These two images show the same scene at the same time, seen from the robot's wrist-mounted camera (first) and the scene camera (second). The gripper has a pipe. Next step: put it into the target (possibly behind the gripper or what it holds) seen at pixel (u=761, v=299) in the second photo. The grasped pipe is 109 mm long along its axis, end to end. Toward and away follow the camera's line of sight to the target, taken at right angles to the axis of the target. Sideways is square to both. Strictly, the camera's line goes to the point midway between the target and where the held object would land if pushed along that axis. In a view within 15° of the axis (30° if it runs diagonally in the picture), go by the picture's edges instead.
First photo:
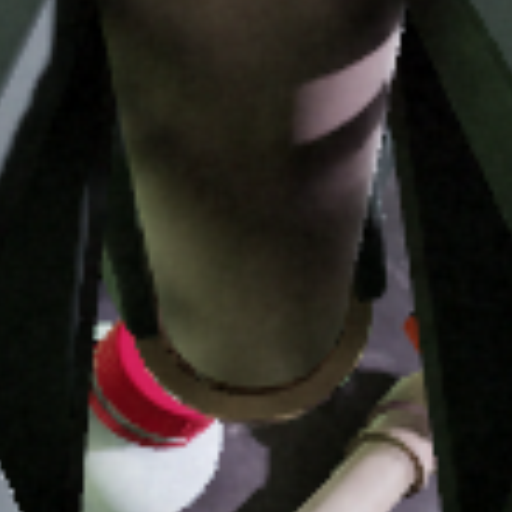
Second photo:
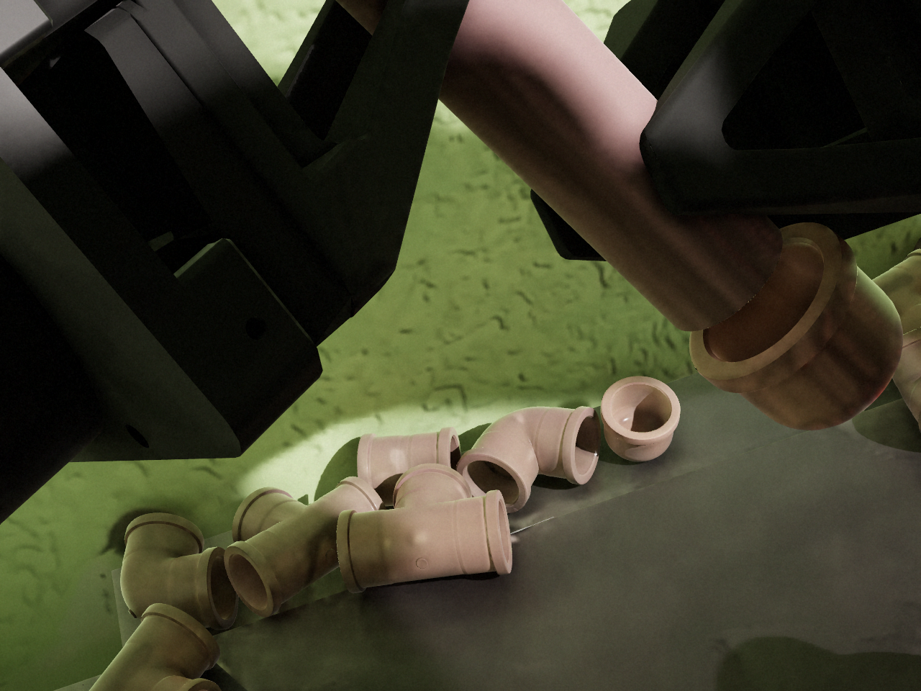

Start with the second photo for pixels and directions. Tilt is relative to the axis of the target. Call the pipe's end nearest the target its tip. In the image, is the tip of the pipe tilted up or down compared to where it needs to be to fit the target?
down
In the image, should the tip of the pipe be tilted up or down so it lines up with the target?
up
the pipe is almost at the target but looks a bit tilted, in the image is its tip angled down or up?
its tip is angled down.
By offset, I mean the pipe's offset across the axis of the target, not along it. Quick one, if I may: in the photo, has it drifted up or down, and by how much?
Down, 1 mm
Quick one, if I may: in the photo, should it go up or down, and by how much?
Up, 1 mm
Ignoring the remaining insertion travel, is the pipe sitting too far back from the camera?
No.
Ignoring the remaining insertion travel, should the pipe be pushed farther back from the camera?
Yes.
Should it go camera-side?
No.
